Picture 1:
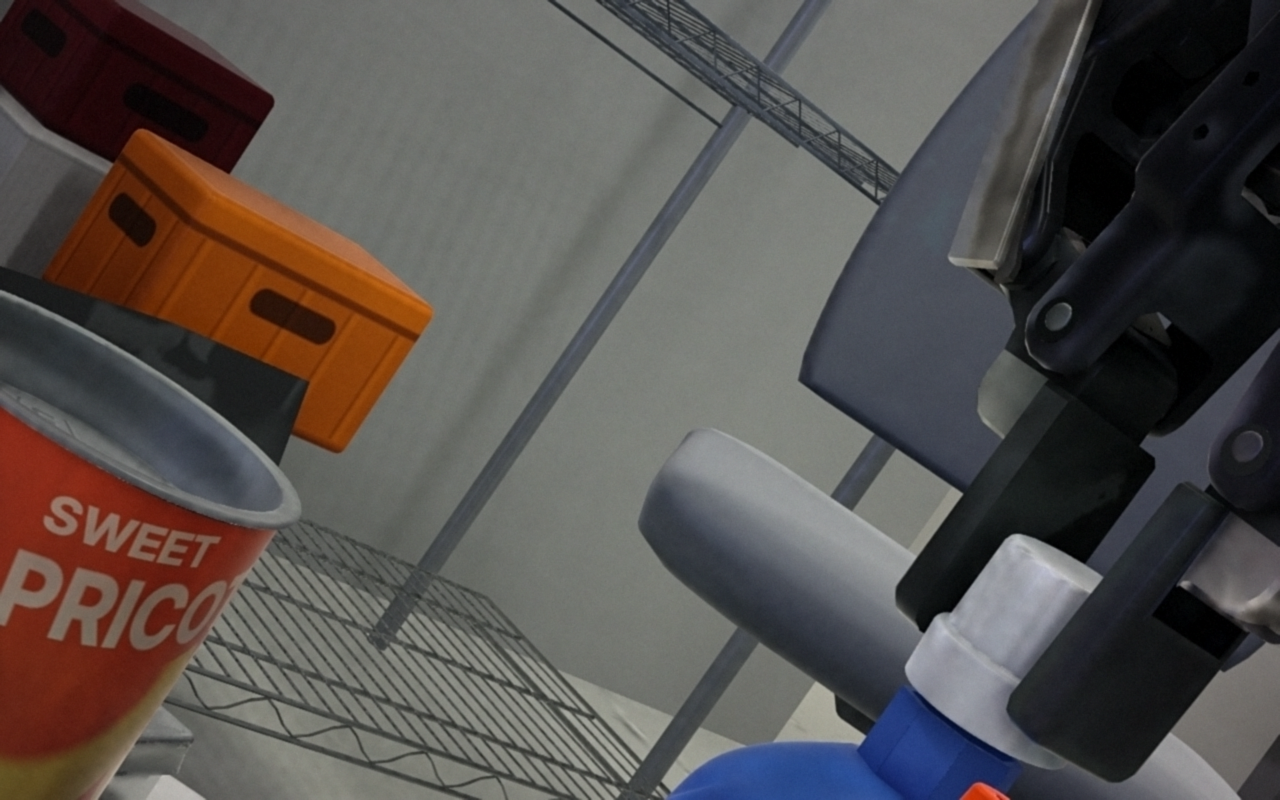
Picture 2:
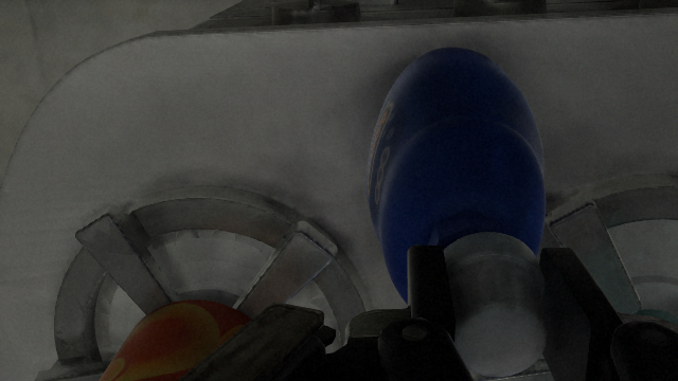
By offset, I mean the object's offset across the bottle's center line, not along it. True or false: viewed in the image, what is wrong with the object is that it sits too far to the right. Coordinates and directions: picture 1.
True

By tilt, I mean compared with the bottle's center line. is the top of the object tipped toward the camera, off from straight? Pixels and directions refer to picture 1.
yes

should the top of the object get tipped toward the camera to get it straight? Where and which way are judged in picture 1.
no

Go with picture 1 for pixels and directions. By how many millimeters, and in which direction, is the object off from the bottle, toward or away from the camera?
3 mm toward the camera

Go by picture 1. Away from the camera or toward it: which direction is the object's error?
Toward the camera.

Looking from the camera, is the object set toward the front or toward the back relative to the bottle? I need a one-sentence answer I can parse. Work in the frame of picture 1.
It is set toward the front.

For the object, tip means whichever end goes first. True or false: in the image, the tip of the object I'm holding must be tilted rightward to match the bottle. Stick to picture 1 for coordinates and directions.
False

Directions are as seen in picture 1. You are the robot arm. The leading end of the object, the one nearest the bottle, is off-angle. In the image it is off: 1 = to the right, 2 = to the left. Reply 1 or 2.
1
